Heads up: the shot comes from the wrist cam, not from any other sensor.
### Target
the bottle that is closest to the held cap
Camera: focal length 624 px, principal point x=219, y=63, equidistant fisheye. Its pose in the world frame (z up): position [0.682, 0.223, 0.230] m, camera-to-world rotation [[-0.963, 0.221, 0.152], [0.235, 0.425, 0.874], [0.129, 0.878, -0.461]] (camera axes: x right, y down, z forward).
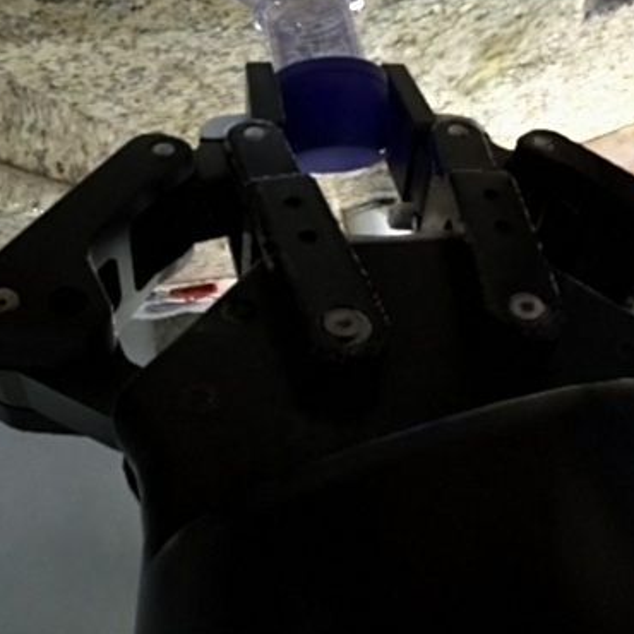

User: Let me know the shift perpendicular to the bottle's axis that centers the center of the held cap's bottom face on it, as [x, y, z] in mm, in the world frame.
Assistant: [0.9, 2.6, 0.0]
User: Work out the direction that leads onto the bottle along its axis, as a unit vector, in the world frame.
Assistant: [0.00, 0.00, -1.00]
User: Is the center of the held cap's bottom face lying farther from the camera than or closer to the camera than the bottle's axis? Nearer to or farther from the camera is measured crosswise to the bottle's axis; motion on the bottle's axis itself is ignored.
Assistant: Closer
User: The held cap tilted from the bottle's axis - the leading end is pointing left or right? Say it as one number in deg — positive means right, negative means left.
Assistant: 7.7
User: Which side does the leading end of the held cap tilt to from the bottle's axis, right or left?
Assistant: Right
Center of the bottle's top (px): x=322, y=76
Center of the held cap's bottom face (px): x=327, y=81
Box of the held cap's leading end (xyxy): [268, 55, 385, 102]
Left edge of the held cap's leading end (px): x=269, y=87
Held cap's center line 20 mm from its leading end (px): x=332, y=153
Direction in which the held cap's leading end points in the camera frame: [0.00, -0.91, 0.42]
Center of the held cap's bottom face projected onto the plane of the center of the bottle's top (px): x=325, y=71
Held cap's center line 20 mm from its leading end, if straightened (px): x=342, y=151
